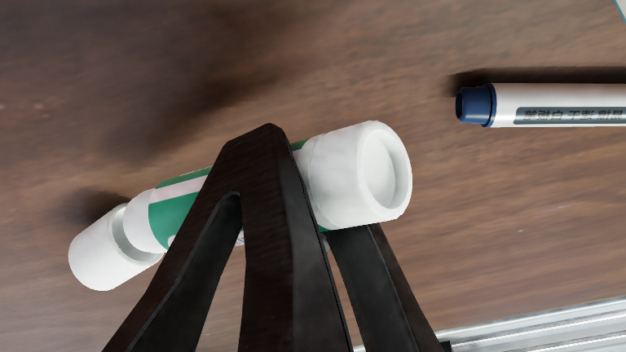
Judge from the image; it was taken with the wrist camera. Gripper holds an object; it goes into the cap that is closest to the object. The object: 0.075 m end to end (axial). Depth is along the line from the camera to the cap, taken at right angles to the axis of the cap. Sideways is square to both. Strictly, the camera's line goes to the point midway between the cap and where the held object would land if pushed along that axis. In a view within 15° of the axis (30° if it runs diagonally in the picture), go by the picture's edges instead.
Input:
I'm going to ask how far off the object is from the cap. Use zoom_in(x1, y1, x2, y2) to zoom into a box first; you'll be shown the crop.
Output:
zoom_in(30, 120, 220, 310)
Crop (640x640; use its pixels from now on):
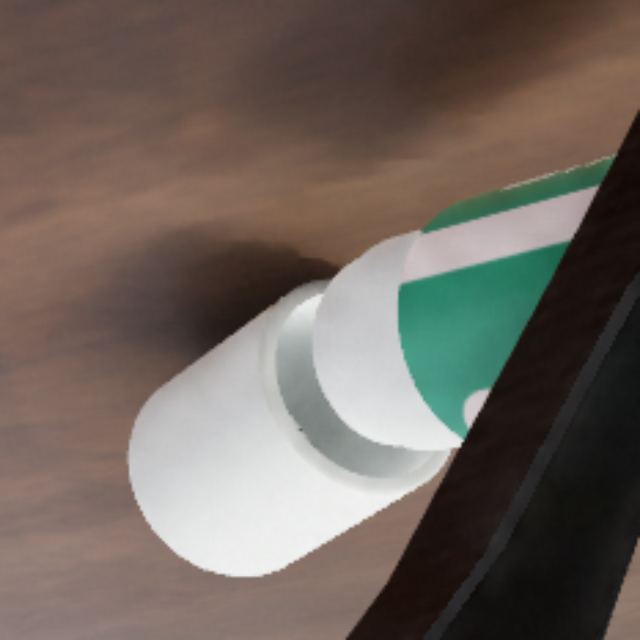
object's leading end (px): (388, 349)
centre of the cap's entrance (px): (363, 383)
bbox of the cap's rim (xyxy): [275, 292, 446, 478]
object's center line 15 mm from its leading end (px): (512, 322)
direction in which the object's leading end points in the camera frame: [-0.75, 0.18, 0.63]
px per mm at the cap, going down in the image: 12.0
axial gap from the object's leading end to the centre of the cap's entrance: 14.5 mm
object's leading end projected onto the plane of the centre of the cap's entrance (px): (283, 420)
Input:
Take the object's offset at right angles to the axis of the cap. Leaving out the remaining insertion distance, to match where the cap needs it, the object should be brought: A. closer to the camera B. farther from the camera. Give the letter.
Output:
B
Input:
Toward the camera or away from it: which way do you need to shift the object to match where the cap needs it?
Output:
Away
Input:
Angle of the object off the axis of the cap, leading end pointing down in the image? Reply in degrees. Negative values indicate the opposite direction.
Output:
-13
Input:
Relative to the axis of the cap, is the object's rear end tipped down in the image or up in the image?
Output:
down
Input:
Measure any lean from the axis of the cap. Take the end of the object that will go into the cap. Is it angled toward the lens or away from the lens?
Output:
Away from the lens
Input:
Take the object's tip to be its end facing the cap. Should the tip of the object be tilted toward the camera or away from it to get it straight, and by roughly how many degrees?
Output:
Toward the camera, 9°
